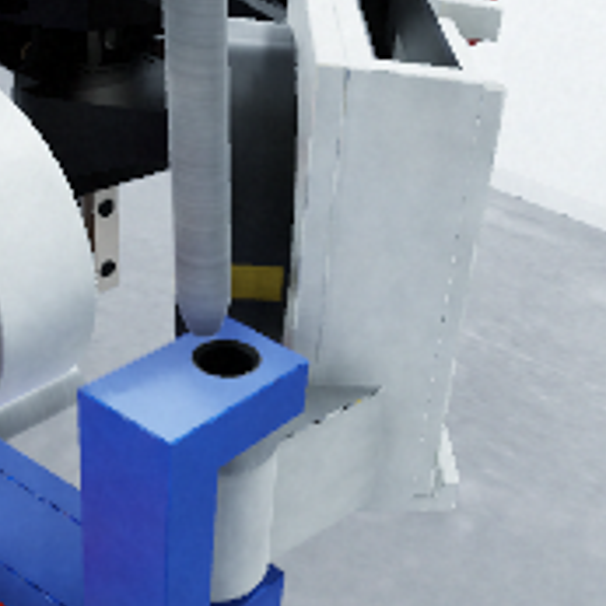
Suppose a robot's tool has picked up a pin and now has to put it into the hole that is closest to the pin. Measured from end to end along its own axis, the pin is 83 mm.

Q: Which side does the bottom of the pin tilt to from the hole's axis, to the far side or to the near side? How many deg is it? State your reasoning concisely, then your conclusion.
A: Bottom at [204, 330]
30 mm back along its center line: [198, 122]
If it were straight, that would be at [212, 126]
The difference has a component of 2.9 px to the far side
At about 3.25 px/mm, that's 2.9 / 3.25 = 0.9 mm
Its tail end leans asin(0.9 / 30) = 2° that way, so its bottom points to the near side
Final answer: Near side, 2°
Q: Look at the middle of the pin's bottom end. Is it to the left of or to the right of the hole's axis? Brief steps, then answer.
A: Bottom at [204, 330], hole at [227, 358]
Gap along the axis ≈ 2.7 mm
Pushed straight in, it lands at [203, 346]
Its miss has a component of 23.8 px left
Scale that way ≈ 7.63 px/mm
Offset = 23.8 / 7.63 = 3.1 mm
Final answer: Left
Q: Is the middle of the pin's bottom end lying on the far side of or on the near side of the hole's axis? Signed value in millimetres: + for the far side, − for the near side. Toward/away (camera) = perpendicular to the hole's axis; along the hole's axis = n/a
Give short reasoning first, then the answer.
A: Bottom at [204, 330], hole at [227, 358]
Gap along the axis ≈ 2.7 mm
Pushed straight in, it lands at [203, 346]
Its miss has a component of 10.6 px to the far side
Scale that way ≈ 4.15 px/mm
Offset = 10.6 / 4.15 = 2.6 mm
Final answer: 2.6
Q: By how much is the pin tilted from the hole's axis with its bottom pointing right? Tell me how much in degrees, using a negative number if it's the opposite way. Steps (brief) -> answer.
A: Bottom at [204, 330]
30 mm back along its center line: [198, 122]
If it were straight, that would be at [212, 126]
The difference has a component of 13.7 px left
At about 8.69 px/mm, that's 13.7 / 8.69 = 1.6 mm
Its tail end leans asin(1.6 / 30) = 3° that way, so its bottom points right
Final answer: 3
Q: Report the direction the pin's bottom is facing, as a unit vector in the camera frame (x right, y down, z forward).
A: [-0.15, 0.84, 0.52]
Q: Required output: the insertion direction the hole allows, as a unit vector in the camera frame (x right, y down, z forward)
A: [-0.21, 0.83, 0.52]
